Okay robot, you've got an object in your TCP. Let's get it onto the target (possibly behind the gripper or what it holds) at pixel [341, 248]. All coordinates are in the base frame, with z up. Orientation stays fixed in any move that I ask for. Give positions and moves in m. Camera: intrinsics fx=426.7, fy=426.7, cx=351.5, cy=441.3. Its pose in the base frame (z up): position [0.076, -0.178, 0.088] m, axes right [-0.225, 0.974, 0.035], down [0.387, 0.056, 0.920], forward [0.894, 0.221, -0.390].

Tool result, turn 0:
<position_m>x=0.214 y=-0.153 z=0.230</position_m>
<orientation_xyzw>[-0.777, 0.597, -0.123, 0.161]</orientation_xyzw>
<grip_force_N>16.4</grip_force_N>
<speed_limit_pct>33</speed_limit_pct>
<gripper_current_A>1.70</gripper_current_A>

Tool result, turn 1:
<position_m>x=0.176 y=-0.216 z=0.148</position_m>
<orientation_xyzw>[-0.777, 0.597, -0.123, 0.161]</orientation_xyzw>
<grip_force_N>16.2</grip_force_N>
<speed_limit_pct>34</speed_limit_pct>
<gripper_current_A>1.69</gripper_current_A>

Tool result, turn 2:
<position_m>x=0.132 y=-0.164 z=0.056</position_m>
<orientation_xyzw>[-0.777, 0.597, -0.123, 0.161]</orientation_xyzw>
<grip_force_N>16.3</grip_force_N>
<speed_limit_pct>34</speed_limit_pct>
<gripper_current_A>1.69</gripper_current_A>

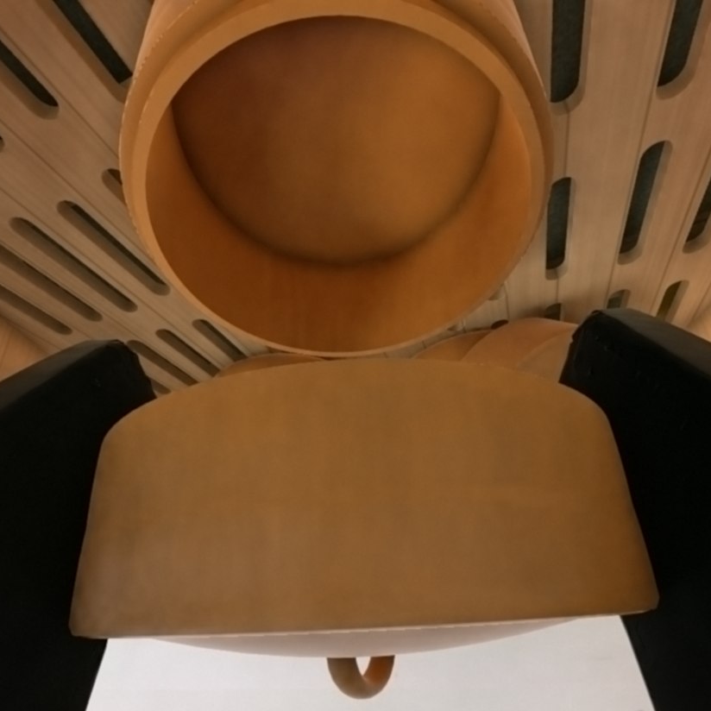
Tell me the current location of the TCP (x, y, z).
x=0.132 y=-0.164 z=0.056

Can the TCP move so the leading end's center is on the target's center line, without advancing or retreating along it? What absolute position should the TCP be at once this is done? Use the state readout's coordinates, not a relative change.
x=0.125 y=-0.167 z=0.056
